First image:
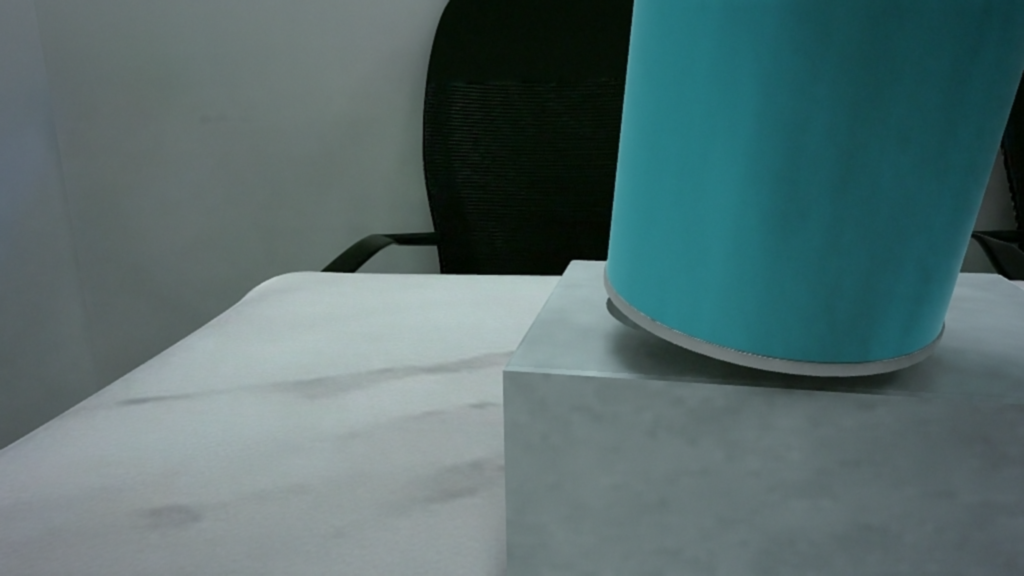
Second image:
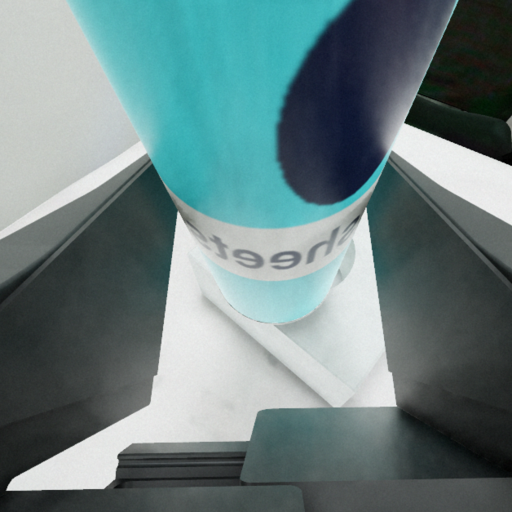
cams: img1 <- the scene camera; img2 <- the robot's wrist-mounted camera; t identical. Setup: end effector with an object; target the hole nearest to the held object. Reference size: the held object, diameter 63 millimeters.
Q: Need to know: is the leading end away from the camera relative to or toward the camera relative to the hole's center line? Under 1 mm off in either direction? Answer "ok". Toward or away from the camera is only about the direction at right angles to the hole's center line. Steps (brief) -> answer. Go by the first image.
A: The first image: leading end at (762,294), hole at (743,306)
The second image: leading end at (275,265), hole at (301,246)
Let g be the gap along the axis, d the offset away from the first image's camera, and s the offset to the right in the first image
s ≈ 3.8 mm
In the first image it looks 2.8 mm out along the axis: 0.96 g + 0.28 d = 2.8
In the second image it looks -12.5 mm across the axis (right is positive): 0.62 d + 0.79 s = -12.5
Solving: g = 10.2 mm, d = -25.0 mm
Final answer: toward

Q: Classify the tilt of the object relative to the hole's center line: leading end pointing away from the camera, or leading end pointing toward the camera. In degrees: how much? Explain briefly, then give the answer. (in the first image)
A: If it were straight, the object would be seen about 75° from end-on
It's seen about 67° from end-on
Its top leans 75 - 67 = 8° toward the camera, so its leading end points away from the camera
Final answer: away, 8 deg

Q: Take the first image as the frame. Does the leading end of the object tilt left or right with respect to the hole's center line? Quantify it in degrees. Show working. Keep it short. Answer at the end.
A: Leading end at (762,294)
50 mm back along its center line: (816,27)
If it were straight, that would be at (782,27)
The difference has a component of 32.5 px right
At about 6.1 px/mm, that's 32.5 / 6.1 = 5.3 mm
Its top leans asin(5.3 / 50) = 6° that way, so its leading end points left
Final answer: left, 6 deg
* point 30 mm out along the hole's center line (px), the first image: (752,178)
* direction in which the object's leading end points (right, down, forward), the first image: [-0.04, 0.91, 0.41]
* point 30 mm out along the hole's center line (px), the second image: (306,213)
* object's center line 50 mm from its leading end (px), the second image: (273,218)
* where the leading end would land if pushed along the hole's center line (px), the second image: (274,275)
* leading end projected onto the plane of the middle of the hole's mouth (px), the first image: (759,342)

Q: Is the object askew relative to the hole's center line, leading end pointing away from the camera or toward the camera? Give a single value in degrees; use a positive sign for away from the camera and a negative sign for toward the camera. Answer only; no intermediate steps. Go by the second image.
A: 10

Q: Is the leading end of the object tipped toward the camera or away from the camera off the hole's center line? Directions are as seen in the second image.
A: away

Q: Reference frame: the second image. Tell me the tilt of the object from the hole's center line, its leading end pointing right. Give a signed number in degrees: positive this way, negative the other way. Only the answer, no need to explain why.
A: 1
